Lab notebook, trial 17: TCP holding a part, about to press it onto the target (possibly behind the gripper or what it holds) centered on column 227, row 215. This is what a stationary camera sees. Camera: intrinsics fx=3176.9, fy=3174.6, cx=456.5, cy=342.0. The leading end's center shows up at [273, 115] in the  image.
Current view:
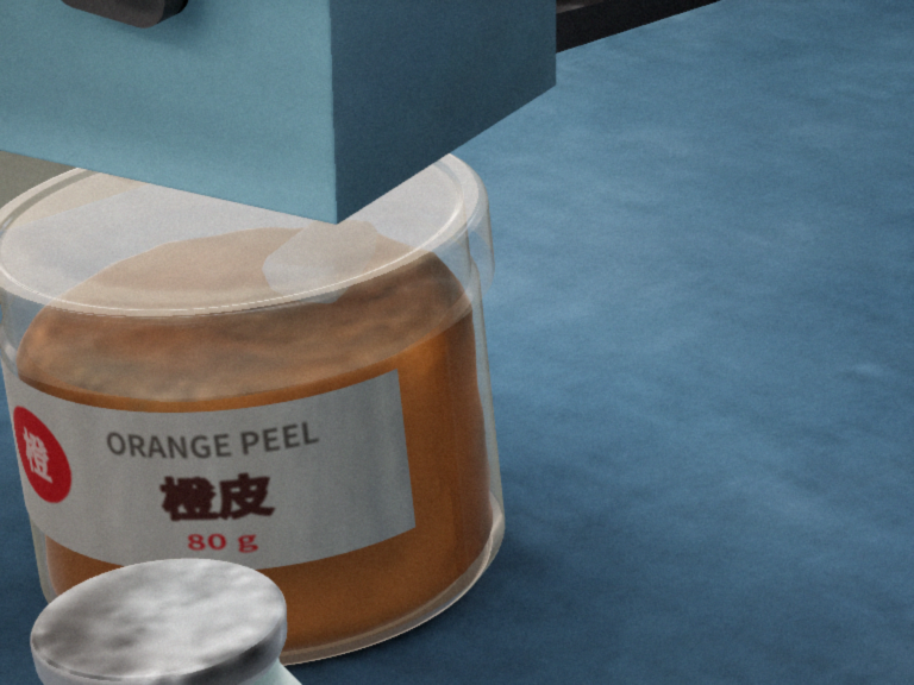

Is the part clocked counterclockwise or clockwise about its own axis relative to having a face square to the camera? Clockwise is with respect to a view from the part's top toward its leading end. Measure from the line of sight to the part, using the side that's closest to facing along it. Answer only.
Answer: Clockwise

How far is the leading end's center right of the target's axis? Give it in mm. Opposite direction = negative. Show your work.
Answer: Leading end at [273, 115], target at [227, 215]
Gap along the axis ≈ 11.5 mm
Pushed straight on, it lands at [282, 180]
Its miss has a component of 58.5 px right
Scale that way ≈ 6.03 px/mm
Offset = 58.5 / 6.03 = 9.7 mm
=> 9.7

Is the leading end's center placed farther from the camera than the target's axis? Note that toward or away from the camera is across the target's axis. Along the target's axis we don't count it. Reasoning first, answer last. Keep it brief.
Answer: Leading end at [273, 115], target at [227, 215]
Gap along the axis ≈ 11.5 mm
Pushed straight on, it lands at [282, 180]
Its miss has a component of 28.7 px farther from the camera
Scale that way ≈ 2.08 px/mm
Offset = 28.7 / 2.08 = 13.8 mm
=> Yes

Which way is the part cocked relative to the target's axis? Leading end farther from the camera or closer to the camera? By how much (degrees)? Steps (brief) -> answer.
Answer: If it were straight, the part would be seen about 71° from end-on
It's seen about 69° from end-on
Its top leans 71 - 69 = 2° closer to the camera, so its leading end points farther from the camera
=> 2° farther

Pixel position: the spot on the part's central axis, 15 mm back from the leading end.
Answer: [270, 30]

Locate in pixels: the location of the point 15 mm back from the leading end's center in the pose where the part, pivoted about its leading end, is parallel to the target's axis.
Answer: [262, 30]
